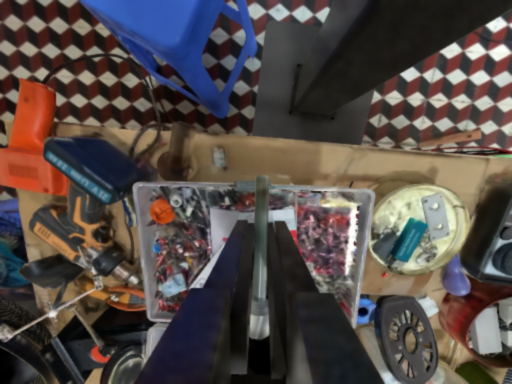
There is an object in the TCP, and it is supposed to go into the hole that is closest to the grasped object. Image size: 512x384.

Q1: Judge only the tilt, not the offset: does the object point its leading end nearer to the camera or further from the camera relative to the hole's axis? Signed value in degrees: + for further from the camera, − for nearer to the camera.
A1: -8

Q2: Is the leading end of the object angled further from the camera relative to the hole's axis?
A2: No

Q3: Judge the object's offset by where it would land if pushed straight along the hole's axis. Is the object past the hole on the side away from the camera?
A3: No
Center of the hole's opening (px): (261, 356)
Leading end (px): (256, 331)
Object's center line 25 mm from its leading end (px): (260, 266)
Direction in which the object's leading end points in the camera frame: [-0.05, 1.00, 0.05]
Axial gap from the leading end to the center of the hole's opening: 17 mm
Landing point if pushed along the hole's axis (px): (254, 367)
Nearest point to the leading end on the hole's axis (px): (264, 321)
